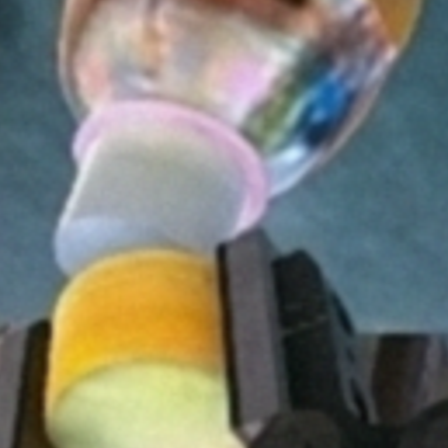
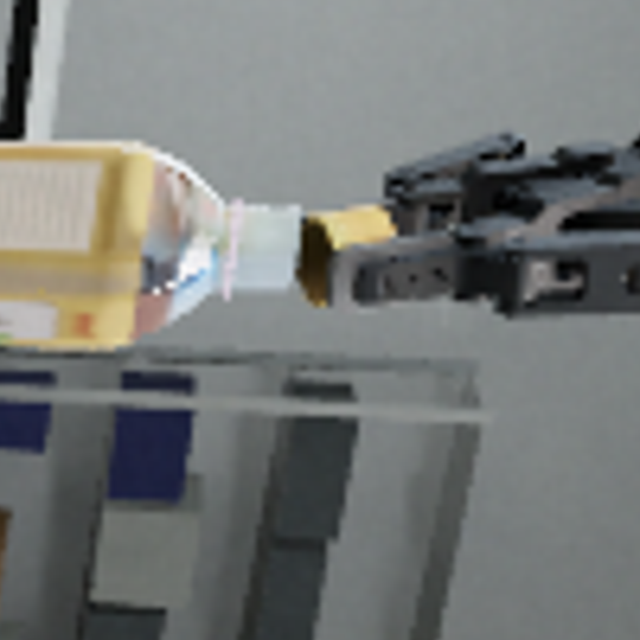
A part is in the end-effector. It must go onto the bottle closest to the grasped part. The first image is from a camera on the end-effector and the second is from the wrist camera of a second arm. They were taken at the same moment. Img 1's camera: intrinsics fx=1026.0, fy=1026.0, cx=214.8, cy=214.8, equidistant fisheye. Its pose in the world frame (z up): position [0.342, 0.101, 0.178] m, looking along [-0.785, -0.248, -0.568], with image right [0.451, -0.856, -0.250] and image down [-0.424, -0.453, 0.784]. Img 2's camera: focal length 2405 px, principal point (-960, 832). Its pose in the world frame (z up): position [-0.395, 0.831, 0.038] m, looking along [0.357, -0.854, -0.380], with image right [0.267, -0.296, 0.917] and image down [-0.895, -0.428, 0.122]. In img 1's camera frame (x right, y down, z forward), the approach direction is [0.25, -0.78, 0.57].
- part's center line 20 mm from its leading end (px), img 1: (157, 426)
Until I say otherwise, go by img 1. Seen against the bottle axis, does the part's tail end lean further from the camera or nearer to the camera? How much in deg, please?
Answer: nearer, 18°
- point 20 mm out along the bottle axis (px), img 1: (94, 379)
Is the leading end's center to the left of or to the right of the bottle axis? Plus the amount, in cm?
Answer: right, 0.64 cm
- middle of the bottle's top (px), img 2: (295, 250)
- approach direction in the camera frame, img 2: [-0.92, -0.12, 0.38]
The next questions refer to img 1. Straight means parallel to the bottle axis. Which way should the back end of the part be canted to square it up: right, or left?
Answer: It should be canted left.
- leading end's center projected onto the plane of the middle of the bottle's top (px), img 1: (170, 287)
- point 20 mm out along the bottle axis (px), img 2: (359, 251)
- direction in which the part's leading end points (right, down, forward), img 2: [-0.98, 0.14, 0.11]
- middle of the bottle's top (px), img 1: (133, 270)
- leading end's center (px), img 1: (157, 325)
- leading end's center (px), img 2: (315, 261)
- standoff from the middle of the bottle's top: 0.72 cm
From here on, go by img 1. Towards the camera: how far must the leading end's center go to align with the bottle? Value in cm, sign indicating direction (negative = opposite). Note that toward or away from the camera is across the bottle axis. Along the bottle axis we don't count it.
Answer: 0.13
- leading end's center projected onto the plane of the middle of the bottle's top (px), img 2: (292, 260)
